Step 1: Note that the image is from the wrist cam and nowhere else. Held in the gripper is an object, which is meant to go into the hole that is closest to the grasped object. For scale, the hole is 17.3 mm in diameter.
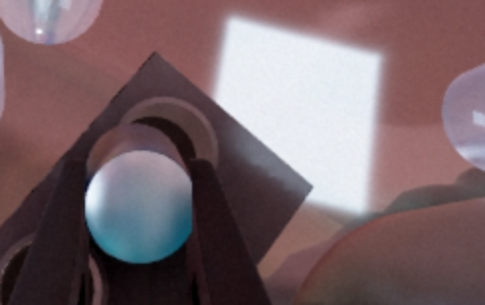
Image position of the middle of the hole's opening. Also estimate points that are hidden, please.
(165,150)
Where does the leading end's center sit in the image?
(134,171)
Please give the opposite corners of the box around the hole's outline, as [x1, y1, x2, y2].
[118, 102, 212, 199]
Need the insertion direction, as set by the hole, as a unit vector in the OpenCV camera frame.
[-0.15, 0.35, 0.93]
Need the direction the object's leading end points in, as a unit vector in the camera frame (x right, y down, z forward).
[-0.05, 0.00, 1.00]
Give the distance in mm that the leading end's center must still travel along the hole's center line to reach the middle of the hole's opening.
Hard to tell from nearly end-on: roughly 1 to 16 mm. A look from the side would settle it.
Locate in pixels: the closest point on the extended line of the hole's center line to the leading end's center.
(170,146)
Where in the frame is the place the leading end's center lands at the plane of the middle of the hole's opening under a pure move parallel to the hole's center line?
(130,174)
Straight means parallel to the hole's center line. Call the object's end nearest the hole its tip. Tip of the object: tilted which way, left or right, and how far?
5° to the right
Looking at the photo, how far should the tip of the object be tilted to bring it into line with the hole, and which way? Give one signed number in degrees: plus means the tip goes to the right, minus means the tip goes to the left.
-5°
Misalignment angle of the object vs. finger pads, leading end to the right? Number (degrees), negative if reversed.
-2
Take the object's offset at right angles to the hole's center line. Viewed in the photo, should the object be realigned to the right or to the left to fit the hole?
Right
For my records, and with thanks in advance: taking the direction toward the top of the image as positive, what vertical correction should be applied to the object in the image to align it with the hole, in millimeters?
+4.5 mm
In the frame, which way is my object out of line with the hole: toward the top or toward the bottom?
bottom
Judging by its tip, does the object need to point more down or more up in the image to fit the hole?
down
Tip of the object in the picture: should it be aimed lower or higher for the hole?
lower
